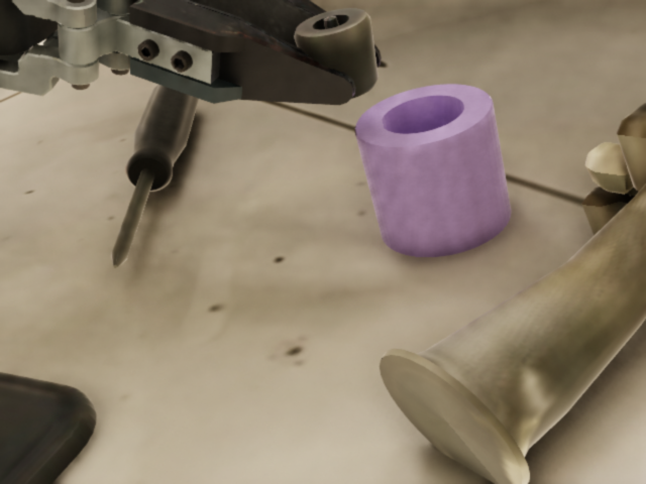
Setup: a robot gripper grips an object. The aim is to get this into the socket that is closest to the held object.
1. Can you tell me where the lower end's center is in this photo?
(347,88)
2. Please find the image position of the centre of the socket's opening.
(422,113)
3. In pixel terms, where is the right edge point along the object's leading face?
(379,80)
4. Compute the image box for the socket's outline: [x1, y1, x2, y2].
[381, 95, 464, 133]
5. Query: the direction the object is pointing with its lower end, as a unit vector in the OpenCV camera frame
[0.24, 0.83, 0.50]
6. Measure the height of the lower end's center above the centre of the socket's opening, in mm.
13.4
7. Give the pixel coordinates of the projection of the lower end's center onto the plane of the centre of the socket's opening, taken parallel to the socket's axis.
(358,132)
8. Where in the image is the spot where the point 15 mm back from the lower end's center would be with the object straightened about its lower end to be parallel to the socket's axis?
(333,36)
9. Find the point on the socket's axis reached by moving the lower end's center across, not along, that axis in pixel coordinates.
(413,69)
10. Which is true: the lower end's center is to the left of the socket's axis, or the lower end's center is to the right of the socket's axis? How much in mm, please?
18.4 mm left
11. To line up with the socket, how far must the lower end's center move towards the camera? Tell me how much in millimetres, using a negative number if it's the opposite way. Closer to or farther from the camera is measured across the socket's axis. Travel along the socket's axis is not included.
-1.8
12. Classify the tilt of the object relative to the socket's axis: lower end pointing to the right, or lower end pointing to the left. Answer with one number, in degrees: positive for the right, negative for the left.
0
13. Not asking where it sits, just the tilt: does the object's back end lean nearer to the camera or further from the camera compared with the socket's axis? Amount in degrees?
0 degrees
